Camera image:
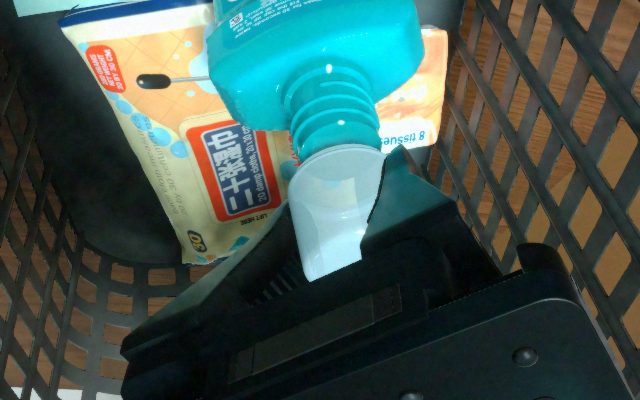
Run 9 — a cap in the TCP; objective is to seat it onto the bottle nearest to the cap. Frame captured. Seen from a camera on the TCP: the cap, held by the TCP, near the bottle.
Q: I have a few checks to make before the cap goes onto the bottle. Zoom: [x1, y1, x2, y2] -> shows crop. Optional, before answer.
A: [260, 100, 460, 300]
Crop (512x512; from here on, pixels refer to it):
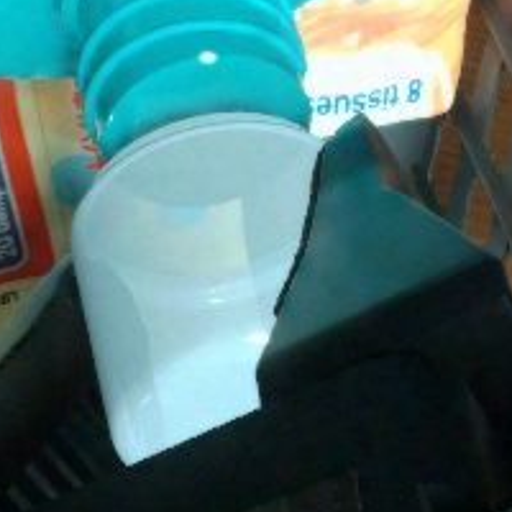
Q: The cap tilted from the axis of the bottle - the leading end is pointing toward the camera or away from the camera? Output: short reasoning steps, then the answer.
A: If it were straight, the cap would be seen about 49° from end-on
It's seen about 52° from end-on
Its rear end leans 52 - 49 = 3° away from the camera, so its leading end points toward the camera
Answer: toward
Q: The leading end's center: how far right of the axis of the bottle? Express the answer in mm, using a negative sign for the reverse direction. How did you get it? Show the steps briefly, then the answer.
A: Leading end at (209, 198), bottle at (208, 140)
Gap along the axis ≈ 9.0 mm
Pushed straight on, it lands at (196, 144)
Its miss has a component of 12.8 px left
Scale that way ≈ 8.22 px/mm
Offset = 12.8 / 8.22 = 1.6 mm
Answer: -1.6
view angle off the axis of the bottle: 47°
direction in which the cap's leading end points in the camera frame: [-0.17, -0.79, 0.60]
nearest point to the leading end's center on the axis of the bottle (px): (221, 194)
